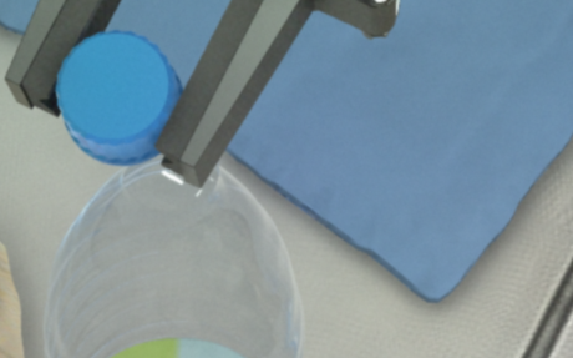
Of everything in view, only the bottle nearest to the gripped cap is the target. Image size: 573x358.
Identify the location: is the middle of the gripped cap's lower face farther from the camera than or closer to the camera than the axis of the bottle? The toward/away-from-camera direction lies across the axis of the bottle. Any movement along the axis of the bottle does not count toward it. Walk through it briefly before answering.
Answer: Bottom at [124, 106], bottle at [170, 167]
Gap along the axis ≈ 8.5 mm
Pushed straight on, it lands at [125, 122]
Its miss has a component of 46.0 px farther from the camera
Scale that way ≈ 3.23 px/mm
Offset = 46.0 / 3.23 = 14.2 mm
=> farther
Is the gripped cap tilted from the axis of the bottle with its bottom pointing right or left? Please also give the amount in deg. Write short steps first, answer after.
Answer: Bottom at [124, 106]
20 mm back along its center line: [114, 86]
If it were straight, that would be at [122, 66]
The difference has a component of 8.1 px left
At about 3.87 px/mm, that's 8.1 / 3.87 = 2.1 mm
Its upper end leans asin(2.1 / 20) = 6° that way, so its bottom points right
=> right, 6°
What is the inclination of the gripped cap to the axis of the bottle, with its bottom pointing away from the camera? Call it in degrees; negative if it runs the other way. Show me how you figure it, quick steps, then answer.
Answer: Bottom at [124, 106]
20 mm back along its center line: [114, 86]
If it were straight, that would be at [122, 66]
The difference has a component of 17.9 px closer to the camera
At about 3.3 px/mm, that's 17.9 / 3.3 = 5.4 mm
Its upper end leans asin(5.4 / 20) = 16° that way, so its bottom points farther from the camera
=> +16
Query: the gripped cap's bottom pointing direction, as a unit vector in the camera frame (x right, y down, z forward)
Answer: [0.05, 0.23, 0.97]
